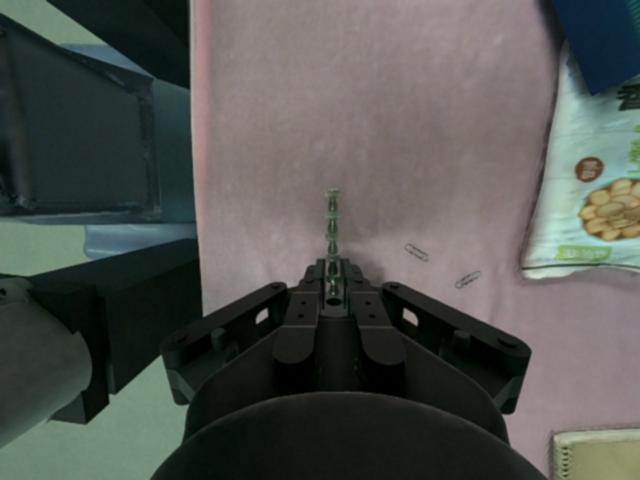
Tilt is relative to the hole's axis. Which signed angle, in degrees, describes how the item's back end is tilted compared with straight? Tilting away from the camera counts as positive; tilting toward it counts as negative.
+7°
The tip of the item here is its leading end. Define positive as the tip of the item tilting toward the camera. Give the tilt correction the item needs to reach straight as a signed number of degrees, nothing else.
-7
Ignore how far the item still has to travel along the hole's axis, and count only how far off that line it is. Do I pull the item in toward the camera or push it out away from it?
Push it out away from the camera, 3.8 mm.
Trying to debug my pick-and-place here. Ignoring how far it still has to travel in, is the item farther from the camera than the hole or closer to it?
Closer
